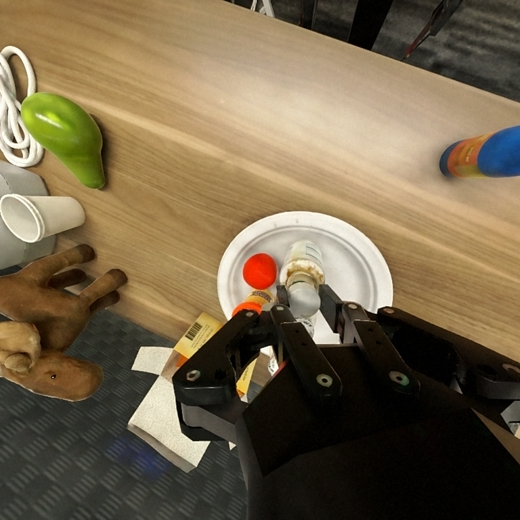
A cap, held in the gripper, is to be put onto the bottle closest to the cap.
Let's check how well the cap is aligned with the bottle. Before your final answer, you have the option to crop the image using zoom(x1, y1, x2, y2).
zoom(250, 250, 350, 350)
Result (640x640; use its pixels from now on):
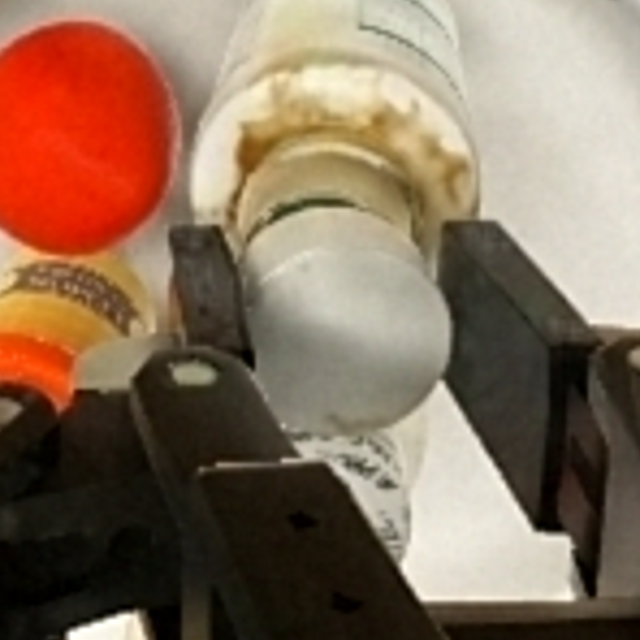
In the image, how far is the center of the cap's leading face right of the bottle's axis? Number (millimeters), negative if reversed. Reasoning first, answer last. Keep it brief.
Leading end at (326, 303), bottle at (324, 262)
Gap along the axis ≈ 5.4 mm
Pushed straight on, it lands at (328, 282)
Its miss has a component of 5.5 px right
Scale that way ≈ 7.72 px/mm
Offset = 5.5 / 7.72 = 0.7 mm
So: +0.7
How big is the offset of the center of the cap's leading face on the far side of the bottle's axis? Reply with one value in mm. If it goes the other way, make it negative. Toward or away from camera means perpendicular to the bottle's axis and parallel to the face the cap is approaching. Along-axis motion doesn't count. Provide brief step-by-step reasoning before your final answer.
Leading end at (326, 303), bottle at (324, 262)
Gap along the axis ≈ 5.4 mm
Pushed straight on, it lands at (328, 282)
Its miss has a component of 19.1 px away from the camera
Scale that way ≈ 6.61 px/mm
Offset = 19.1 / 6.61 = 2.9 mm
So: +2.9
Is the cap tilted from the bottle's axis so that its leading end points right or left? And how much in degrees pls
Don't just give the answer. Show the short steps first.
Leading end at (326, 303)
10 mm back along its center line: (343, 339)
If it were straight, that would be at (322, 345)
The difference has a component of 20.6 px right
At about 8.4 px/mm, that's 20.6 / 8.4 = 2.5 mm
Its rear end leans asin(2.5 / 10) = 14° that way, so its leading end points left
So: Left, 14°
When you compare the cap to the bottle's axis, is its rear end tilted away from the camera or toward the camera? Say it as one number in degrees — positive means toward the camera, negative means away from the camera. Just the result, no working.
+6
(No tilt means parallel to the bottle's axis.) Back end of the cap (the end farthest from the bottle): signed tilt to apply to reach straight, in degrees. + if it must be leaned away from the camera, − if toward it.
6°
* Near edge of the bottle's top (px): (332, 189)
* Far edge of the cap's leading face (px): (319, 397)
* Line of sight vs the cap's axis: 28°
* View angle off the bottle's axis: 29°
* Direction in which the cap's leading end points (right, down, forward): [-0.02, -0.27, 0.96]
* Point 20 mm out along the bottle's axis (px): (316, 345)
